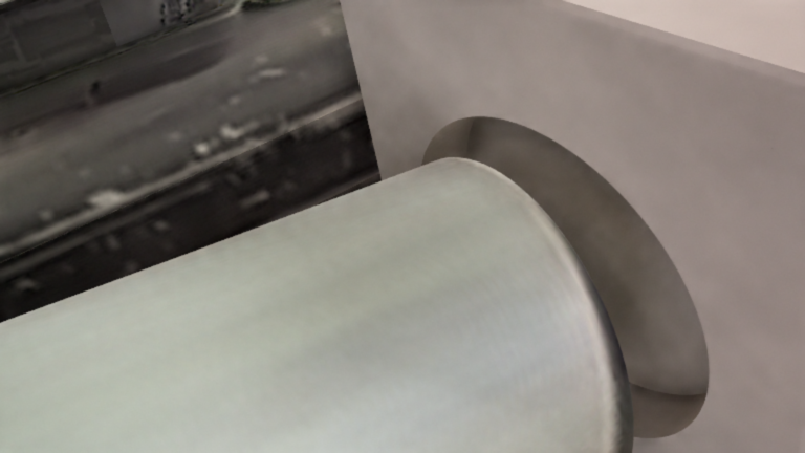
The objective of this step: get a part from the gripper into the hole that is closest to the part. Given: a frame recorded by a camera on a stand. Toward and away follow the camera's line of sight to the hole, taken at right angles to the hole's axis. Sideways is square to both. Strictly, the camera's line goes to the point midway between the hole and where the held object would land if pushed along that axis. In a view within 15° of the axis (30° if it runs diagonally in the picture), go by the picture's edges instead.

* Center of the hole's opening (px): (544, 284)
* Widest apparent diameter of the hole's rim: 385 px
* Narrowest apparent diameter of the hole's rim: 194 px
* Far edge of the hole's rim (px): (484, 334)
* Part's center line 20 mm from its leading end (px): (418, 374)
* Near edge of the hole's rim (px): (635, 209)
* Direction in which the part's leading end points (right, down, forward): [0.84, -0.34, 0.43]
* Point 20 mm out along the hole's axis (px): (473, 342)
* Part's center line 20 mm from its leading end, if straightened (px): (427, 393)
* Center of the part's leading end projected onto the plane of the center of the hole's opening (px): (539, 301)
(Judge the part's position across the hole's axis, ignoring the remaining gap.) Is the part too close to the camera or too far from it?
Too far
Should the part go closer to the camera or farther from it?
Closer
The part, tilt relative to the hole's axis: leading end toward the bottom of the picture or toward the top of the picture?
Down
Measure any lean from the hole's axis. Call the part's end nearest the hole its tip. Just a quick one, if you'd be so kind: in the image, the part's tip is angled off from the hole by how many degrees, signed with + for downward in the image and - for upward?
+11°
